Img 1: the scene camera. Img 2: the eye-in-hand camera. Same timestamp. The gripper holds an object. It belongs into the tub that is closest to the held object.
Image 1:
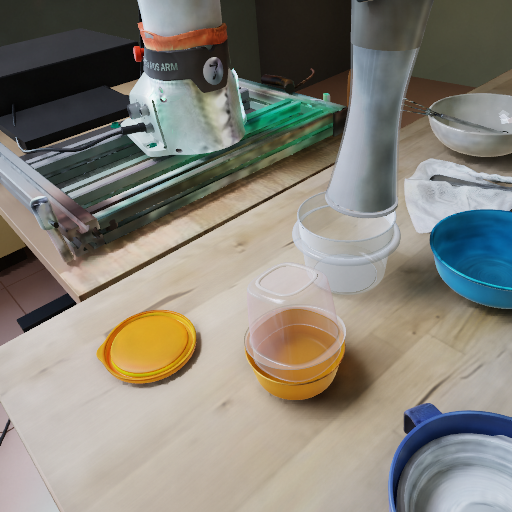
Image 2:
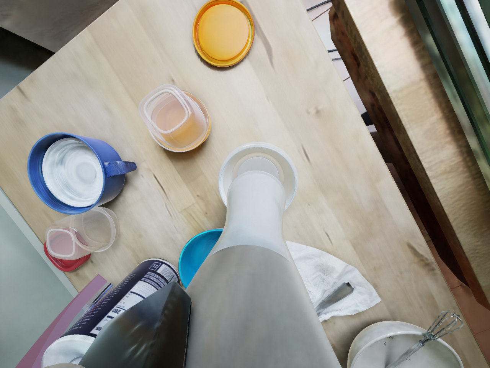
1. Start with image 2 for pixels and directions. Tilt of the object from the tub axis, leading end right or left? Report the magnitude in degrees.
0°

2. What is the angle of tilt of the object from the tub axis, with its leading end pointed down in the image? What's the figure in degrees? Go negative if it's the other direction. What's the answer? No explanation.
-5

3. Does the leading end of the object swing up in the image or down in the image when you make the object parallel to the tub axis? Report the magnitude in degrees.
Down, 5°

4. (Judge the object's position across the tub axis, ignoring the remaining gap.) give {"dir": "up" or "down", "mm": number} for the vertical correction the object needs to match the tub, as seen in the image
{"dir": "up", "mm": 13.1}

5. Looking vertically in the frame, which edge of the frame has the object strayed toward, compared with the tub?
The bottom edge
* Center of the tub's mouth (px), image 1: (346, 213)
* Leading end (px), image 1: (361, 200)
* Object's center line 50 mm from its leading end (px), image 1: (369, 145)
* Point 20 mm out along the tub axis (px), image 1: (346, 193)
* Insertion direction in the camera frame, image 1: [0.09, 0.80, 0.60]
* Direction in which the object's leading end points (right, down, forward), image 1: [-0.01, 0.81, 0.59]
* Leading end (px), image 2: (255, 199)
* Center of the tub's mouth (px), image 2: (257, 185)
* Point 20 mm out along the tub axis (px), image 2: (256, 188)
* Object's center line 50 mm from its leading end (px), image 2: (254, 219)
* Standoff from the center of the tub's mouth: 11.1 mm
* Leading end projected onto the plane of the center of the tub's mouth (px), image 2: (256, 196)
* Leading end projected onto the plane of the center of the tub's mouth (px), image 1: (360, 211)

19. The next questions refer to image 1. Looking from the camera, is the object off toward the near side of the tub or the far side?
Far side

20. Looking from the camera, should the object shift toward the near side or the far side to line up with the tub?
Near side

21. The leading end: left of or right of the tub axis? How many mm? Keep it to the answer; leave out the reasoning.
Right, 12.5 mm

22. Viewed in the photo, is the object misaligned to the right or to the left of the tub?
Right
